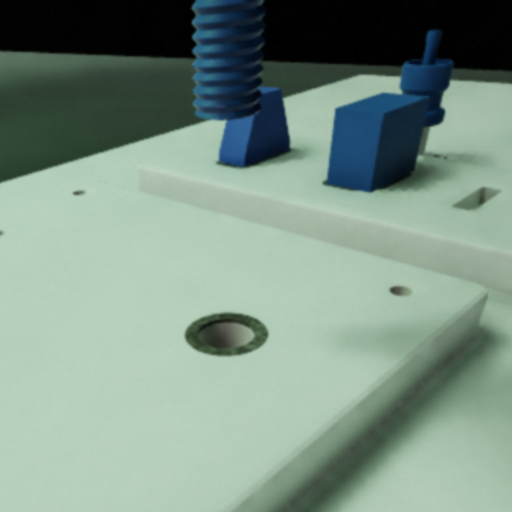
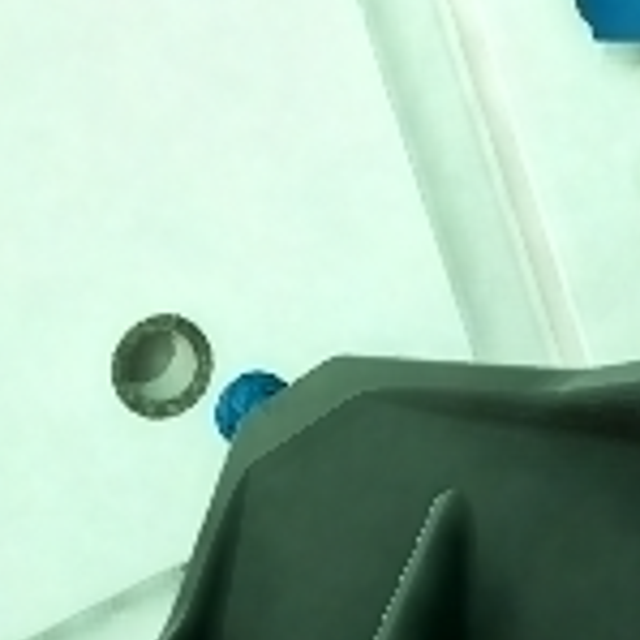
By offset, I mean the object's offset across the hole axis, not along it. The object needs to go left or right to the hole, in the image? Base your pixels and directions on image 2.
Left
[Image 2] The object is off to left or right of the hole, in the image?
Right
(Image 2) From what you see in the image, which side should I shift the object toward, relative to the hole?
The left
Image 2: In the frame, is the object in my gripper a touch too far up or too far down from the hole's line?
up
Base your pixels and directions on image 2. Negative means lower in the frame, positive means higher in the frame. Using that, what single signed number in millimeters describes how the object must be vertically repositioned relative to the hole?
-2.1 mm
